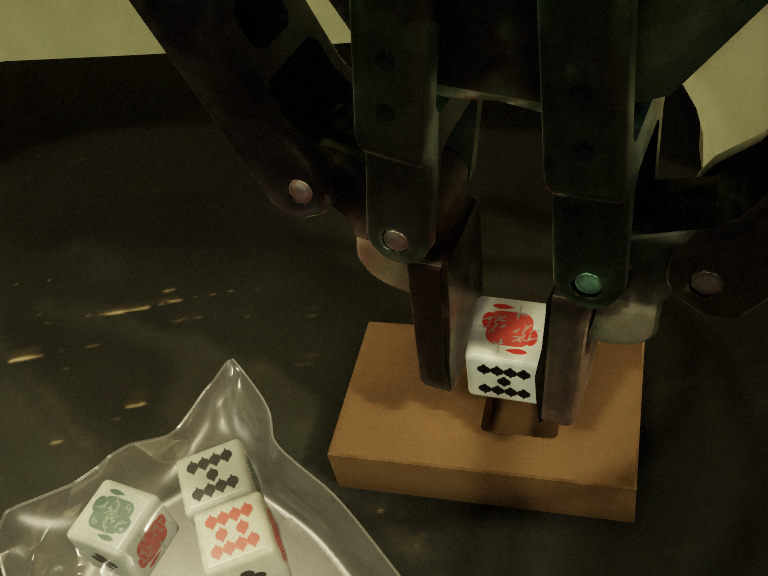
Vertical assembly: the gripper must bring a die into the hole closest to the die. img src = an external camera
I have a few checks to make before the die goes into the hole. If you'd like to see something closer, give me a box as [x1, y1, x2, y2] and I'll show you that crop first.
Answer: [420, 290, 620, 490]
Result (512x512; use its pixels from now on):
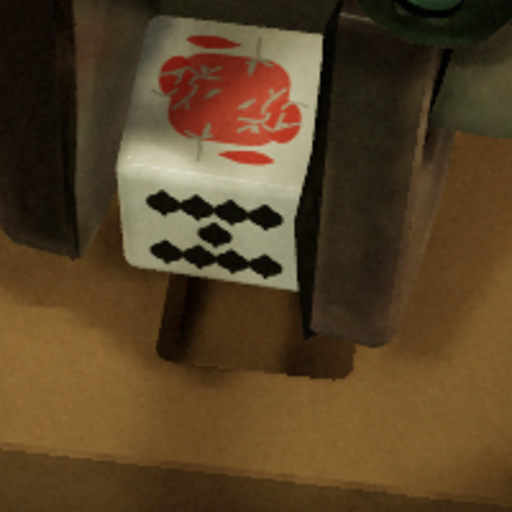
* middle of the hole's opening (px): [263, 290]
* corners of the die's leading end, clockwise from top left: [156, 115], [338, 137], [312, 299], [122, 272]
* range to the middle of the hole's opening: 21.3 cm
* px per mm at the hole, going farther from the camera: 9.1
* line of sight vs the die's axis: 32°
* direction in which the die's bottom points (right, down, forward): [0.13, 0.61, 0.78]
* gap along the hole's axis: 15 mm
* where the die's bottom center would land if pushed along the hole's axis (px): [242, 306]

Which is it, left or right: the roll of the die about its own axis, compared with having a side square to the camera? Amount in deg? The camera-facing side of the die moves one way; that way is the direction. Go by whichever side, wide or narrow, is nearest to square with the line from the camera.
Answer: left, 11°

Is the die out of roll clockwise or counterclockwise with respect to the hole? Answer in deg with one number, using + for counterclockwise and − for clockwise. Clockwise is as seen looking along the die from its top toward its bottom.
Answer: -1

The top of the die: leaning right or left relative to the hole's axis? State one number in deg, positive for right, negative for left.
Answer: 2

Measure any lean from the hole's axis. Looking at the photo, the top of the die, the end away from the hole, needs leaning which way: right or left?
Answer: left

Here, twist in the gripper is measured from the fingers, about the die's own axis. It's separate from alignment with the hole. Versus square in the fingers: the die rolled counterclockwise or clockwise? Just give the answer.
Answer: counterclockwise

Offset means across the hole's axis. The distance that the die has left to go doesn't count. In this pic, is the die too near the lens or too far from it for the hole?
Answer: Too near

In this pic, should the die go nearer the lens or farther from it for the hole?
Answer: Farther

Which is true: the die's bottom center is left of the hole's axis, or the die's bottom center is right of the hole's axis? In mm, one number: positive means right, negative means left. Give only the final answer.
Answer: -2

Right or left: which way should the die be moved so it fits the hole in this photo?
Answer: right

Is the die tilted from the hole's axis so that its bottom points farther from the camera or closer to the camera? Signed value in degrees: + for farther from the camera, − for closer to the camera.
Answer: 5
